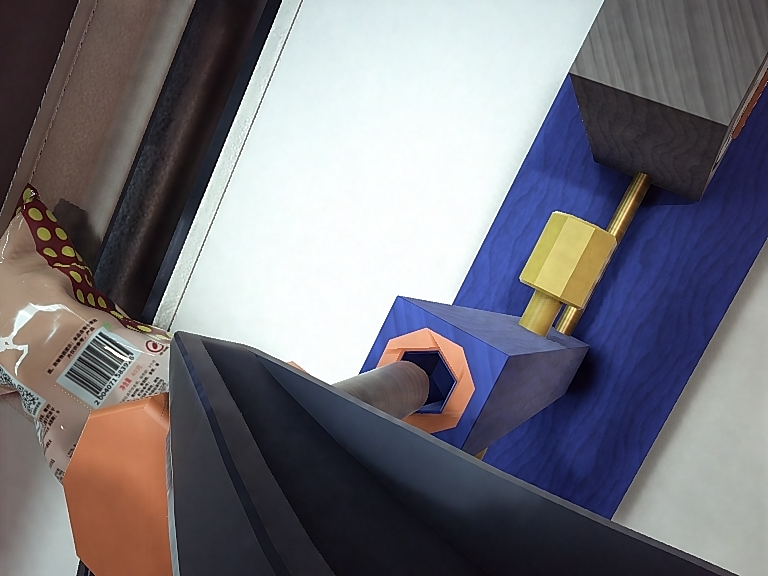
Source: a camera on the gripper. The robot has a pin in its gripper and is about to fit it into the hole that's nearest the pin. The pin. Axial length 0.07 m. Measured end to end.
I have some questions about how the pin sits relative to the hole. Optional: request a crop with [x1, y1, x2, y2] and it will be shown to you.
[360, 320, 490, 450]
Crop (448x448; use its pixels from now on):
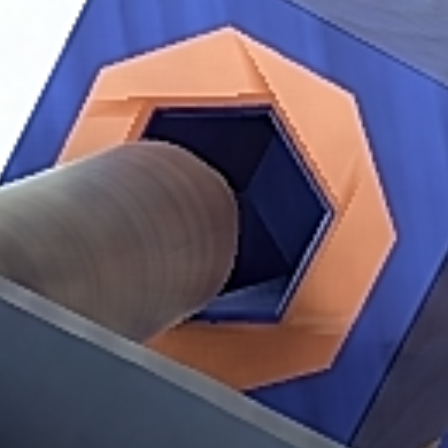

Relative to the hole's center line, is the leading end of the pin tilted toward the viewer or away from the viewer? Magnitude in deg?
Toward, 4°

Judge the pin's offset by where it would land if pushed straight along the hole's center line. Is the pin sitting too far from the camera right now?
Yes

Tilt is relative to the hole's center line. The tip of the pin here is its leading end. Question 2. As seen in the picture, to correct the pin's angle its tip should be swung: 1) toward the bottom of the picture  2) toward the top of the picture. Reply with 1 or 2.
1

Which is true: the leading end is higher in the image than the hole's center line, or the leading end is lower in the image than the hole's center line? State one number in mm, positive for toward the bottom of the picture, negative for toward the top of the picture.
-0.2

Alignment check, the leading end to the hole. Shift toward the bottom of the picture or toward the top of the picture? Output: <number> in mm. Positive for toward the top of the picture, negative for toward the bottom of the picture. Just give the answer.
-0.2
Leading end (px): [186, 215]
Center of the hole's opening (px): [213, 213]
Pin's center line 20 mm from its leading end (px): [30, 286]
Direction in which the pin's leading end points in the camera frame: [0.42, -0.03, 0.91]
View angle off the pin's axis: 24°
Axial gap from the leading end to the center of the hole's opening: 2.3 mm
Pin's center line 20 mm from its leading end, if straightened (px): [45, 241]
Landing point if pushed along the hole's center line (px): [199, 212]
